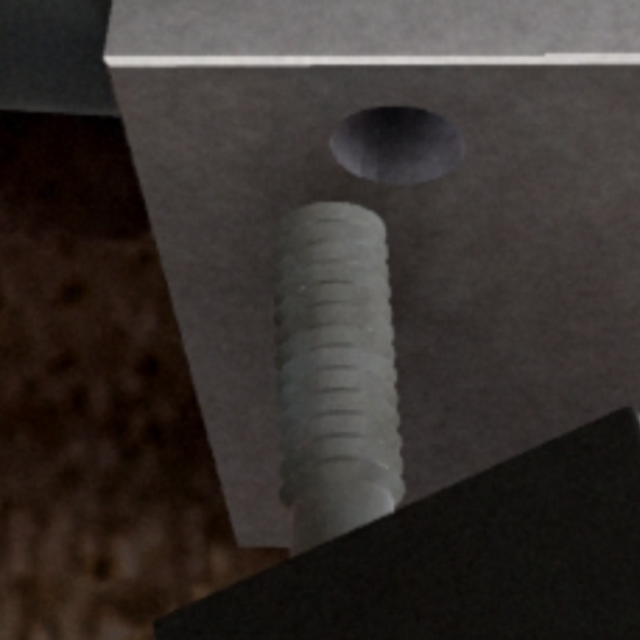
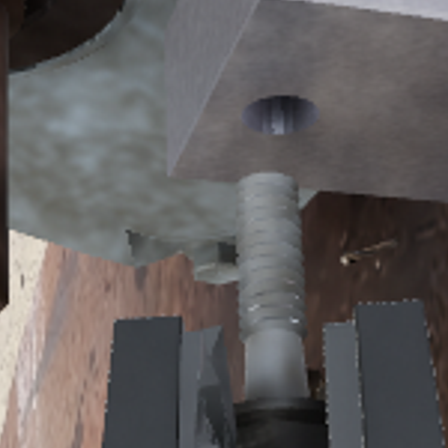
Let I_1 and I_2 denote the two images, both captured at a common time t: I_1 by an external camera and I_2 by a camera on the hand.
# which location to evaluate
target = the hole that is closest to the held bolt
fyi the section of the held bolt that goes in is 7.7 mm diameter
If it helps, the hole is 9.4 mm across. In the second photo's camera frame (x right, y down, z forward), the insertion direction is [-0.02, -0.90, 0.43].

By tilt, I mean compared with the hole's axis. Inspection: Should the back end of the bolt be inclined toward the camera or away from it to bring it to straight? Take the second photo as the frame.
The back end should be inclined 6° away from the camera.

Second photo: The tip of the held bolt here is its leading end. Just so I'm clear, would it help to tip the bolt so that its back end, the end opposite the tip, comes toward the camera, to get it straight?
No

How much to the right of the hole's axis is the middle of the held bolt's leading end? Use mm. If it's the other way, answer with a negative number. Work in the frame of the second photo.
-2.1

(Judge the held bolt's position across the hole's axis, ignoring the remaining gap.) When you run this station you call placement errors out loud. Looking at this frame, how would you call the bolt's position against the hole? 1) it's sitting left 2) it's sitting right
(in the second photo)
1

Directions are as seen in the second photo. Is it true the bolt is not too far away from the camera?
No

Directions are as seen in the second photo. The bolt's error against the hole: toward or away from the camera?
Away
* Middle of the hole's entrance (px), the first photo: (398, 145)
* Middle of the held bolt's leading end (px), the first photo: (328, 236)
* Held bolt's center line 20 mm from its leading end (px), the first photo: (342, 504)
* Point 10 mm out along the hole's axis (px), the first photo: (392, 268)
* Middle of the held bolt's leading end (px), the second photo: (266, 189)
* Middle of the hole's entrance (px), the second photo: (280, 115)
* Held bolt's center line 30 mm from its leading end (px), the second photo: (277, 424)
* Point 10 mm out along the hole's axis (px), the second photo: (284, 190)
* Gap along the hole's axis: 7.9 mm
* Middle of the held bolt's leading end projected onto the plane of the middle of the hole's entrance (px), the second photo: (263, 131)
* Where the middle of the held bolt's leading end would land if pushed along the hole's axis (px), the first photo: (335, 139)

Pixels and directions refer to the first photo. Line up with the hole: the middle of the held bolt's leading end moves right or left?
Right

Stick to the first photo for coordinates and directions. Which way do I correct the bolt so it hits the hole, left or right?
right

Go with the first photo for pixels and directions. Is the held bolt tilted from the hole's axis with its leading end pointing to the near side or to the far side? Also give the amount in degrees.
Far side, 3 degrees

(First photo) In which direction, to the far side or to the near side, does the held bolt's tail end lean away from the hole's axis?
Near side
